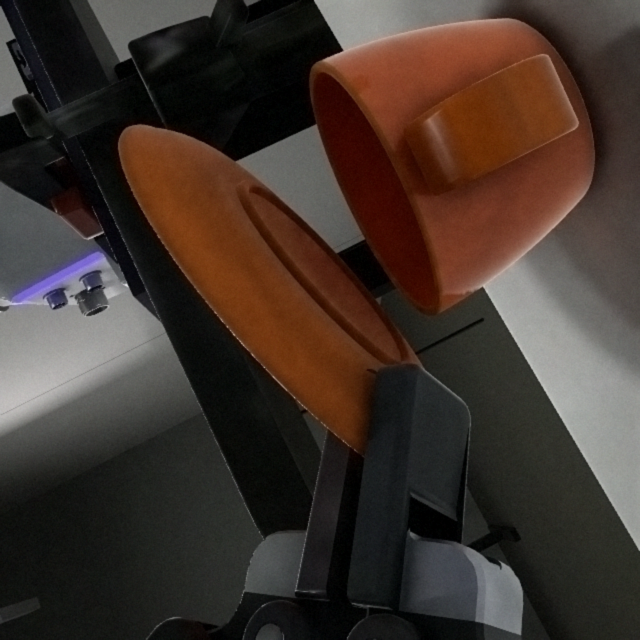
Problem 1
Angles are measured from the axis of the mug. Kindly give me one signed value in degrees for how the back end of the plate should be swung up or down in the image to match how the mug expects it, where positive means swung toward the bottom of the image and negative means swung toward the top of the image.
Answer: -16°
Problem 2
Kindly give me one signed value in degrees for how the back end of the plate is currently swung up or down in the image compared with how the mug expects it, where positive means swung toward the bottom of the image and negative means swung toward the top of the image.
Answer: +16°
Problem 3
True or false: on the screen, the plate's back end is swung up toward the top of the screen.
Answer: False
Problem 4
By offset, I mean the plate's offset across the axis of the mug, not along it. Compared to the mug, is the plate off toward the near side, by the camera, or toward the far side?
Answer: Toward the near side, 3.0 mm.
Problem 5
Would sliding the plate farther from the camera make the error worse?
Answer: No
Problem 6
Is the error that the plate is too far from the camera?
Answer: No
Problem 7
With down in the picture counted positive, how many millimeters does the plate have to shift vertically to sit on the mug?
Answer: -10.8 mm
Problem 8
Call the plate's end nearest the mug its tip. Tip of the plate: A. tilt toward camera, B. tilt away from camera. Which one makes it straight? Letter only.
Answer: B
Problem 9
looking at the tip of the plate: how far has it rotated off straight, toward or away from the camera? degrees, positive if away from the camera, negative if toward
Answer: -15°
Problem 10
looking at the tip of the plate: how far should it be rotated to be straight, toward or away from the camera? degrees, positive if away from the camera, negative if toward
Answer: +15°
